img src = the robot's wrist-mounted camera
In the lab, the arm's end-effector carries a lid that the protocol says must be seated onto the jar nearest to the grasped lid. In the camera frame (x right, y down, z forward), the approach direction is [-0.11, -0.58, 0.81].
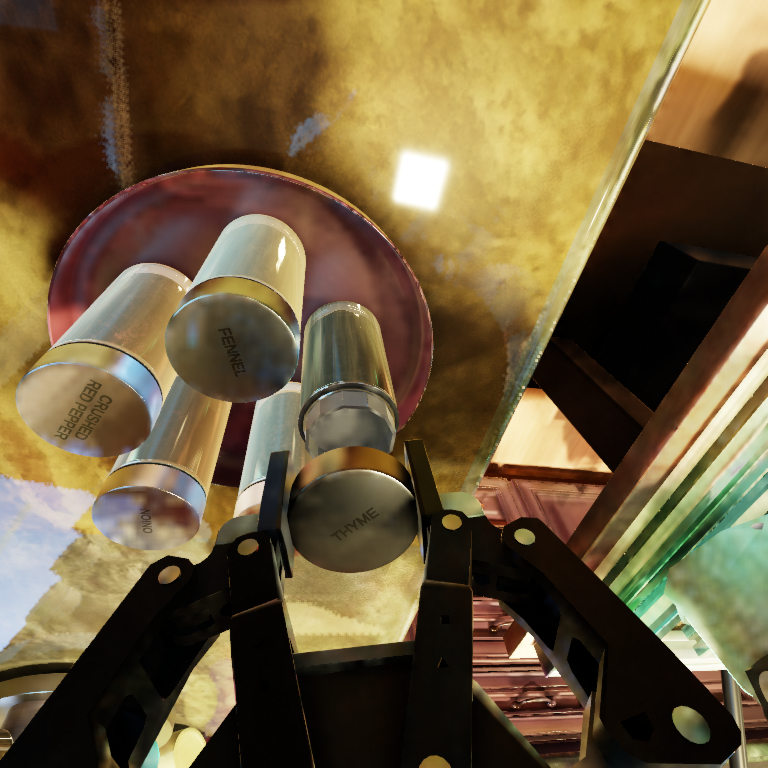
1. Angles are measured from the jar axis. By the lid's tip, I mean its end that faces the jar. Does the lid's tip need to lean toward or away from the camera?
It needs to lean toward the camera.
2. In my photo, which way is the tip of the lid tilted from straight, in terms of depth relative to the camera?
Away from the camera
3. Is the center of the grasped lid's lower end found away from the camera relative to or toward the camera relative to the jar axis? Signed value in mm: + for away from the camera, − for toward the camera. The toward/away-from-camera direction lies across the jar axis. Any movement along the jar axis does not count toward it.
-2.5
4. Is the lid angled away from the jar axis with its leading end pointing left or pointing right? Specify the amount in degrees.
0.0°
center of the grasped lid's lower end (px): (353, 498)
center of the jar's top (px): (350, 440)
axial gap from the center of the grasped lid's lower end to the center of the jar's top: 32.2 mm
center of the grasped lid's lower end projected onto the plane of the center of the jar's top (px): (348, 436)
